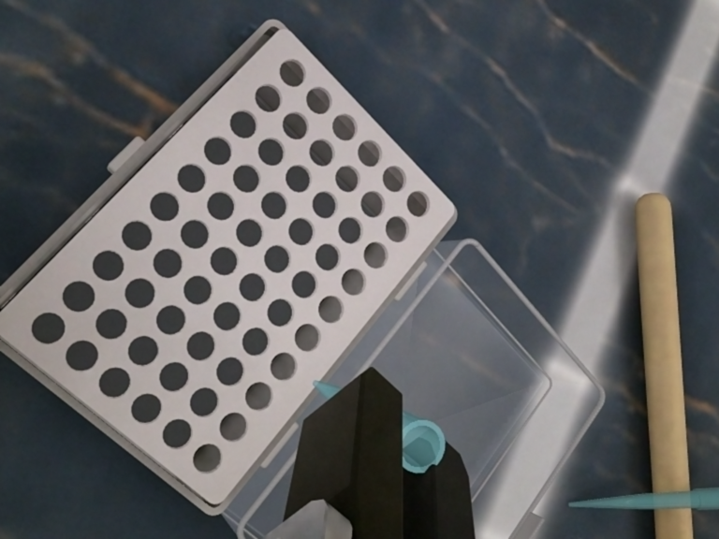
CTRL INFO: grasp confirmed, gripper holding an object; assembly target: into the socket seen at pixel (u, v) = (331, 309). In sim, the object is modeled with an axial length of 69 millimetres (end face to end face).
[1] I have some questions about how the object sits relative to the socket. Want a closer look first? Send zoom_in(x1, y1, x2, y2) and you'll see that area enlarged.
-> zoom_in(180, 210, 460, 490)
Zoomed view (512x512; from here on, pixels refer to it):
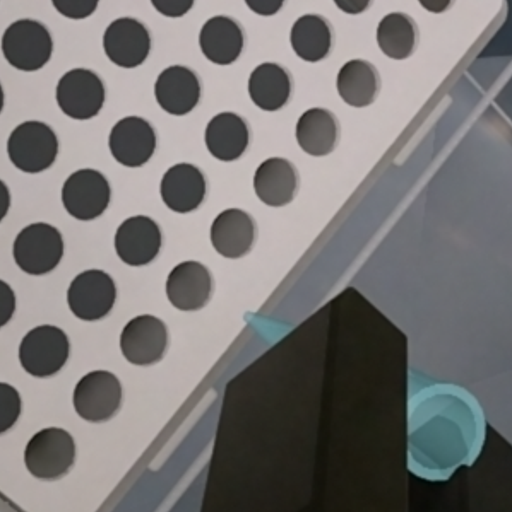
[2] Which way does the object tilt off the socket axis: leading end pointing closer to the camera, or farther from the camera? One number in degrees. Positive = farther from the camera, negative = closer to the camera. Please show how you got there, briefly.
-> If it were straight, the object would be seen about 21° from end-on
It's seen about 18° from end-on
Its rear end leans 21 - 18 = 3° closer to the camera, so its leading end points farther from the camera
Answer: 3
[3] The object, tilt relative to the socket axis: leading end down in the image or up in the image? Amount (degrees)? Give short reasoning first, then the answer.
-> Leading end at (248, 316)
50 mm back along its center line: (372, 388)
If it were straight, that would be at (401, 364)
The difference has a component of 28.1 px down in the image
At about 9.22 px/mm, that's 28.1 / 9.22 = 3.0 mm
Its rear end leans asin(3.0 / 50) = 3° that way, so its leading end points up in the image
Answer: Up, 3°
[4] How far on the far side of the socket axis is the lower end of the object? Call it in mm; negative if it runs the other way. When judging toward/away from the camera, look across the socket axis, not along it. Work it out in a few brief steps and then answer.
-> Leading end at (248, 316), socket at (277, 181)
Gap along the axis ≈ 14.4 mm
Pushed straight in, it lands at (216, 306)
Its miss has a component of 38.2 px closer to the camera
Scale that way ≈ 6.12 px/mm
Offset = 38.2 / 6.12 = 6.2 mm
Answer: -6.2
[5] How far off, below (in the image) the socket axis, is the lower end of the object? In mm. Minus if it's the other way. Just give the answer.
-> 20.4
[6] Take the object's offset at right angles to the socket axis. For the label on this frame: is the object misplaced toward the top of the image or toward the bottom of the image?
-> Bottom
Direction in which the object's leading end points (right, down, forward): [-0.32, -0.02, 0.95]
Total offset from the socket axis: 21.4 mm
